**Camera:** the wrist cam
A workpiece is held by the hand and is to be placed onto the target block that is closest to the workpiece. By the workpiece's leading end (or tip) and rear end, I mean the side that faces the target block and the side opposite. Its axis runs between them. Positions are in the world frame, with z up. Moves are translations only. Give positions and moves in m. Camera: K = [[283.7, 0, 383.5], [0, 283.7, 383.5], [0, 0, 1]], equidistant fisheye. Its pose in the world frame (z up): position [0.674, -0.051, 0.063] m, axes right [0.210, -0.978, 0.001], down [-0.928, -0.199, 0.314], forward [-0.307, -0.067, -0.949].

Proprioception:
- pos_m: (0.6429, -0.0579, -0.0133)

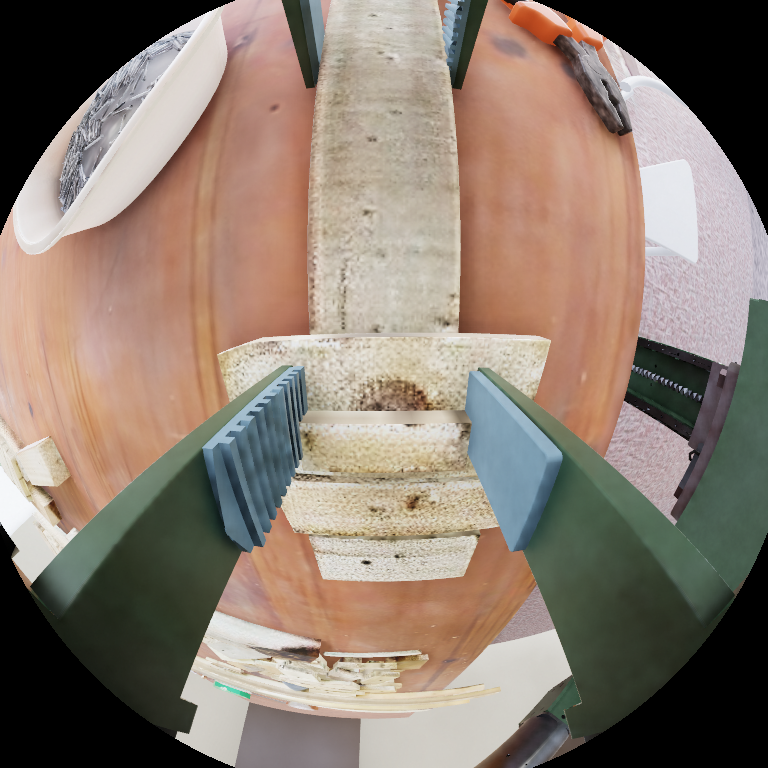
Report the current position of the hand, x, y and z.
(0.6429, -0.0579, -0.0133)
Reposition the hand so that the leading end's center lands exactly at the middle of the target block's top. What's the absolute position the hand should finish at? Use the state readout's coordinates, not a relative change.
(0.6478, -0.0568, -0.0149)
